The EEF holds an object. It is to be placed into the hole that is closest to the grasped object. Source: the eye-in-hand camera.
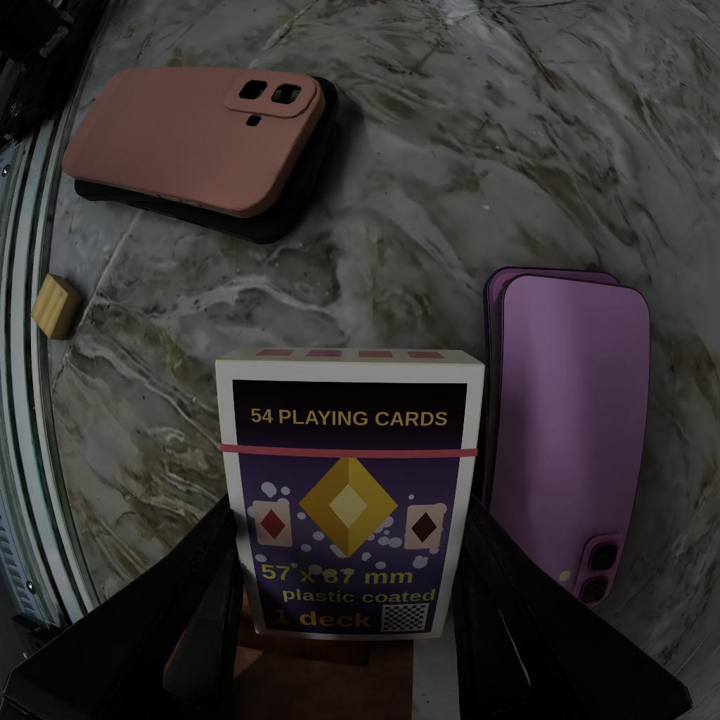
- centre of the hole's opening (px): (278, 625)
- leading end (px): (348, 620)
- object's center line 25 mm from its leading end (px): (348, 569)
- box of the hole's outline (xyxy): [183, 584, 374, 666]
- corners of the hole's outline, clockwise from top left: (209, 584), (374, 610), (368, 666), (183, 629)
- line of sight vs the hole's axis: 35.1 degrees
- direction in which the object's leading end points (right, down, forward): [-0.02, 0.98, 0.18]
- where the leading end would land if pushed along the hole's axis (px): (349, 628)
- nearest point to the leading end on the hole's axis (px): (276, 616)
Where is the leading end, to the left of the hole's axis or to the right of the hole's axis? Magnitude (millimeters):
24 mm right
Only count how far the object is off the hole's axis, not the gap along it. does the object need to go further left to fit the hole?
yes
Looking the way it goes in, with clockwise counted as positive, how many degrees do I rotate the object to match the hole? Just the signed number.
+6.4
